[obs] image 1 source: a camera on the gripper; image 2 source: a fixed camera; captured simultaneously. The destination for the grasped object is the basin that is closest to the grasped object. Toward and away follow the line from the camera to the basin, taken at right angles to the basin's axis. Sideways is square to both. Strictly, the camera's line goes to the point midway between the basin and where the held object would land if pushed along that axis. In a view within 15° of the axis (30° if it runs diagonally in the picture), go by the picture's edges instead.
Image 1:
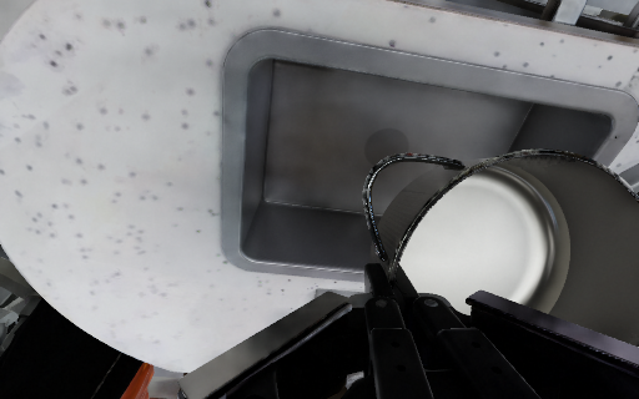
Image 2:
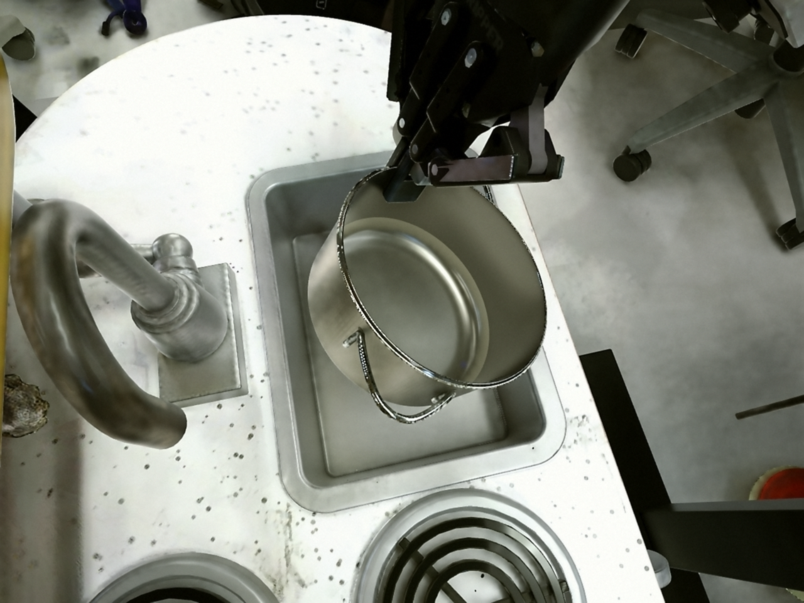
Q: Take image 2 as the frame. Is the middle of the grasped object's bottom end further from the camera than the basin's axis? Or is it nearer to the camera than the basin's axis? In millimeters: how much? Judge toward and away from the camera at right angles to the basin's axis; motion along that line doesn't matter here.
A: 26.7 mm nearer

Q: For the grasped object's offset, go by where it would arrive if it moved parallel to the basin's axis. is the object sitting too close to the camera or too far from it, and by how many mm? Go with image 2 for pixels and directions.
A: too close to the camera, 26.7 mm

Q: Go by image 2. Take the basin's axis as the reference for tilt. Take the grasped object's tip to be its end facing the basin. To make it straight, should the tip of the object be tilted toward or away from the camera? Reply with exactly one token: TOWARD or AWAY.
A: AWAY

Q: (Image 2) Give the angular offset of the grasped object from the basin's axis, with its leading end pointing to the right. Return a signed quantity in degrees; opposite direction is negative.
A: -28

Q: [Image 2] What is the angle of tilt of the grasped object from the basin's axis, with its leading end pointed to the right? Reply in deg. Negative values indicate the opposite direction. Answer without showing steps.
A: -28

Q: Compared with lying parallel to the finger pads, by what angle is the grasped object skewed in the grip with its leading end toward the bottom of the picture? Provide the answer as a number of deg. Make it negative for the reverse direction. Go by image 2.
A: -5
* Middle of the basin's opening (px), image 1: (405, 199)
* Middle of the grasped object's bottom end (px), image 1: (460, 255)
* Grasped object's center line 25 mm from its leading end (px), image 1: (482, 268)
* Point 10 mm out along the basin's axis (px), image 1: (408, 207)
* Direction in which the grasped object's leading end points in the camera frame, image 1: [-0.10, -0.14, 0.99]
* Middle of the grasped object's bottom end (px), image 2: (395, 314)
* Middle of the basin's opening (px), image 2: (392, 301)
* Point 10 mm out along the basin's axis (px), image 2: (393, 296)
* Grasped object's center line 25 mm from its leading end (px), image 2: (416, 297)
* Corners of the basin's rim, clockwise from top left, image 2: (260, 186), (462, 154), (549, 438), (303, 493)
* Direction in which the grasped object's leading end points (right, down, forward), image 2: [-0.50, 0.42, 0.76]
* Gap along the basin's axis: 46.1 mm
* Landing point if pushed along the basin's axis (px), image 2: (393, 338)
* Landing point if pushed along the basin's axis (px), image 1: (438, 209)

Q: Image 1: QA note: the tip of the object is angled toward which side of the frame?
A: Left
